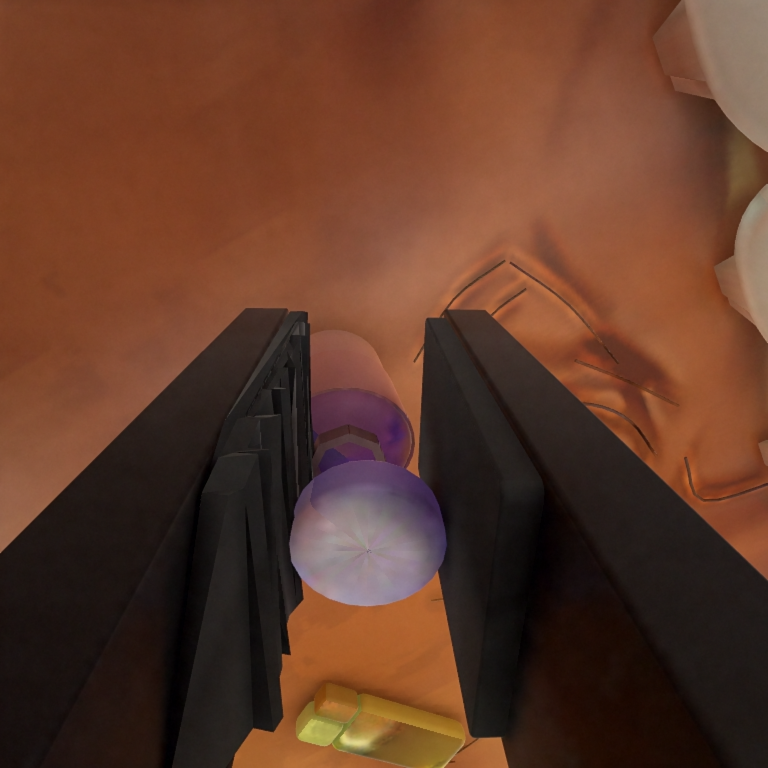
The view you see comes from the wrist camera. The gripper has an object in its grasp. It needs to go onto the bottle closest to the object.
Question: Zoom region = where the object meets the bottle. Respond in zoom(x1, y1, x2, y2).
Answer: zoom(230, 240, 530, 540)
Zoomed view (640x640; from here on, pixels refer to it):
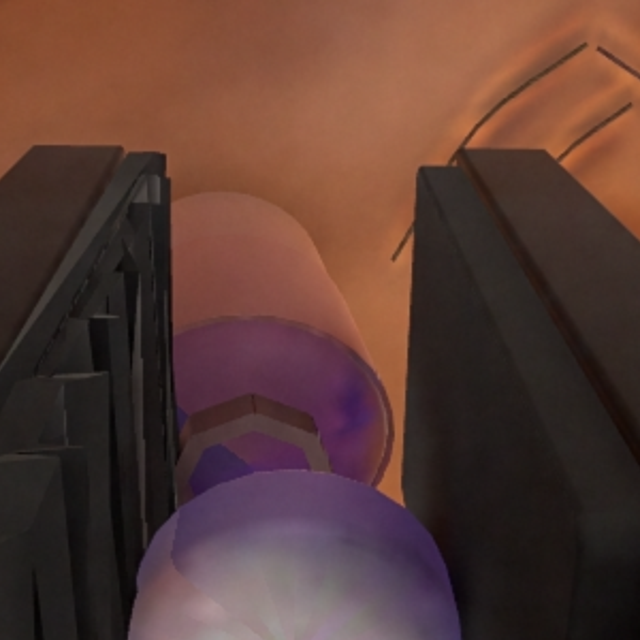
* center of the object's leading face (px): (293, 587)
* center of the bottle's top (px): (252, 492)
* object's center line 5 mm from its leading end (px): (294, 636)
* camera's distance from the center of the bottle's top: 8.5 cm
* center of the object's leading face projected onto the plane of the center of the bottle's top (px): (265, 426)

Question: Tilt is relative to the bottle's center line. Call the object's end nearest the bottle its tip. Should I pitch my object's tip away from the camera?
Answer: No.

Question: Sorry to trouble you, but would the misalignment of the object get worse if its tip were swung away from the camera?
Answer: Yes

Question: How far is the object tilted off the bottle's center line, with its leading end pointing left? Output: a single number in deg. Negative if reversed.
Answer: -4.7

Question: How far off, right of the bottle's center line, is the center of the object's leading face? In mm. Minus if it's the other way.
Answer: 2

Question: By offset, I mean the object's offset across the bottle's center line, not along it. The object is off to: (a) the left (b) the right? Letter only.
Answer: b

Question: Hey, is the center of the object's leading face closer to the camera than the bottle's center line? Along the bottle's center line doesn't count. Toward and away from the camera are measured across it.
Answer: yes
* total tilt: 6.3 degrees
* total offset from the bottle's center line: 6 mm
